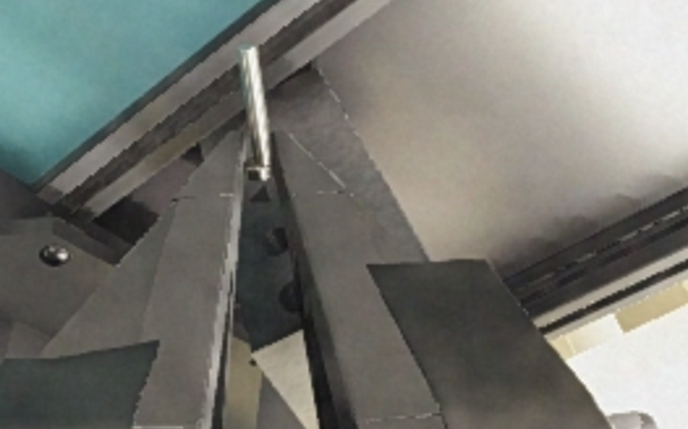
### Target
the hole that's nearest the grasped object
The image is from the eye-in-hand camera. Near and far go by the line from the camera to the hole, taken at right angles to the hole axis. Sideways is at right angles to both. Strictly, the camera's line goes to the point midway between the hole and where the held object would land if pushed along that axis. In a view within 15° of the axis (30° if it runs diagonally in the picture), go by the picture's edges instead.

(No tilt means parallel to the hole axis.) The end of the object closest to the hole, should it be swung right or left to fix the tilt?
It should be swung right.
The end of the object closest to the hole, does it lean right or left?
It leans left.
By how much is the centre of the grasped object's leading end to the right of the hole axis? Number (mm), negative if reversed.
+4.3
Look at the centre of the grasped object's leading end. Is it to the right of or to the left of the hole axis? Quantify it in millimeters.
Right, 4.3 mm
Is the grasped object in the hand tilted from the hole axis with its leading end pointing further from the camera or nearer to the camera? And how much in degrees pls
Nearer, 15°
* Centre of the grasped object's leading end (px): (260, 174)
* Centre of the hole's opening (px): (276, 241)
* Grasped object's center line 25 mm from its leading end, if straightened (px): (213, 90)
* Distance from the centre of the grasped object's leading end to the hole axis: 4.4 mm
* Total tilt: 24°
